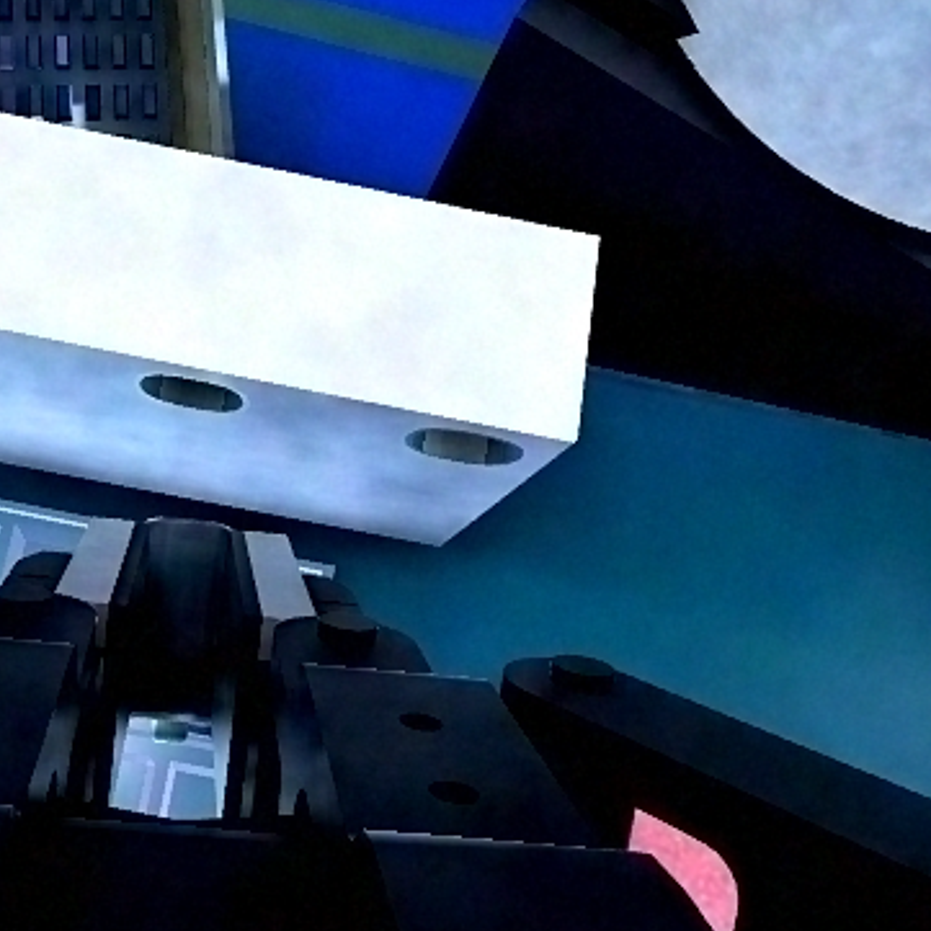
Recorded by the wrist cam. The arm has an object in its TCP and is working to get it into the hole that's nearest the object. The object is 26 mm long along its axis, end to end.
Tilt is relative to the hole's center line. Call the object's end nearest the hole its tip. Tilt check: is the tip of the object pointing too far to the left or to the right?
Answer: left

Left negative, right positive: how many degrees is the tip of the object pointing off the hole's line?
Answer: -6°

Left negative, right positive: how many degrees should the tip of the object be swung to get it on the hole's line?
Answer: 6°

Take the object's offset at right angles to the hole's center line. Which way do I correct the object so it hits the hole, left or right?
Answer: left

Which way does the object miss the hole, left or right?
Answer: right

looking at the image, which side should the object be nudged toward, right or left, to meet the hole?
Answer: left
